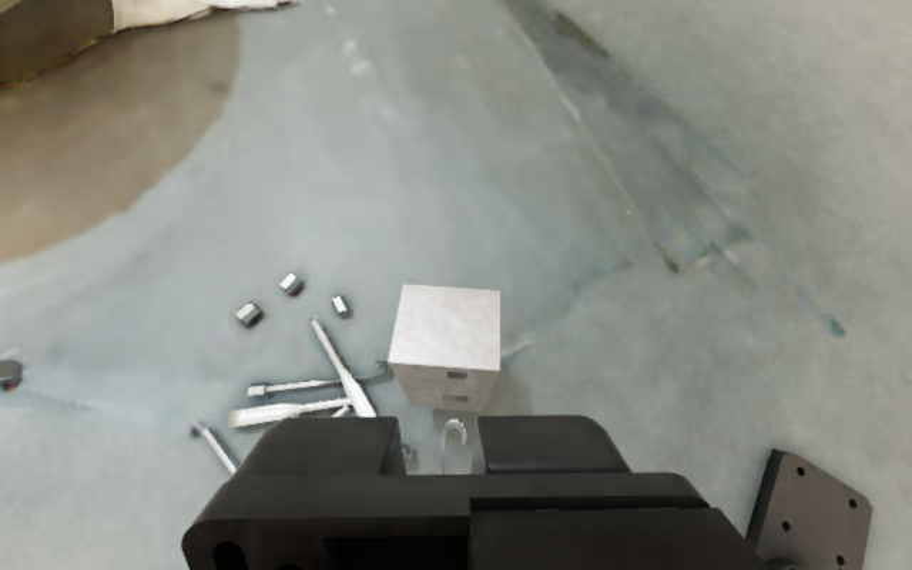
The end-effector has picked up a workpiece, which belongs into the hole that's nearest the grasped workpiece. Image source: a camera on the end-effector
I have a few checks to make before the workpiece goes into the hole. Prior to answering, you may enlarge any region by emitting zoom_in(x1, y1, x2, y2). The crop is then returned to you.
zoom_in(380, 380, 530, 530)
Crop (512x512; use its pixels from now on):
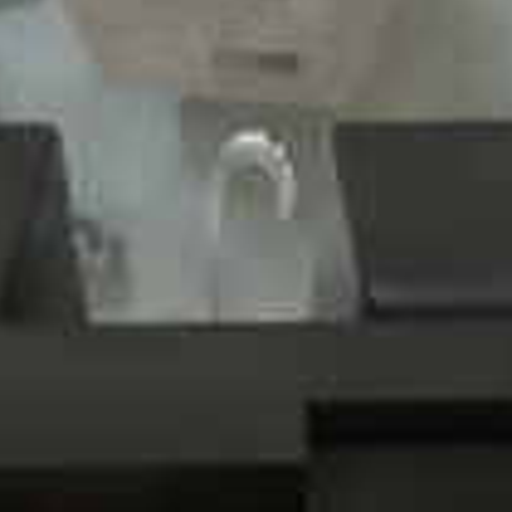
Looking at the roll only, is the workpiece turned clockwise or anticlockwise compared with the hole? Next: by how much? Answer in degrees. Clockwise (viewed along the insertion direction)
clockwise, 1°
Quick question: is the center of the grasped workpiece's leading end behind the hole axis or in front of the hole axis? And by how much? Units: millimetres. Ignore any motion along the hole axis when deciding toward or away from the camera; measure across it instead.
Hard to tell from this view: probably between 17.0 mm in front and 3.0 mm in front. I'd look again from closer, or from another side.
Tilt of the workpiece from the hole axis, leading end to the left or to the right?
left
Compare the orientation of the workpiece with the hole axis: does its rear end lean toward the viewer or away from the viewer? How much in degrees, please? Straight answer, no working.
toward, 10°
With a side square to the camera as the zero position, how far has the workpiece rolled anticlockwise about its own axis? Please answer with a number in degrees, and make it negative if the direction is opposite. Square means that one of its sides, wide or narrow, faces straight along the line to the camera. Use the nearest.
-2
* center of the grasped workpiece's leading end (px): (251, 140)
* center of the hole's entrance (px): (257, 61)
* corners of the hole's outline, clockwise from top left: (210, 47), (306, 55), (302, 74), (212, 66)
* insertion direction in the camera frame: [0.07, -0.84, 0.54]
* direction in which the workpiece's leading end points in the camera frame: [-0.01, -0.73, 0.68]
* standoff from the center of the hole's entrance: 12.7 mm
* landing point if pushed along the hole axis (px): (258, 54)
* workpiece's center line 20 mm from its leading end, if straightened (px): (240, 292)
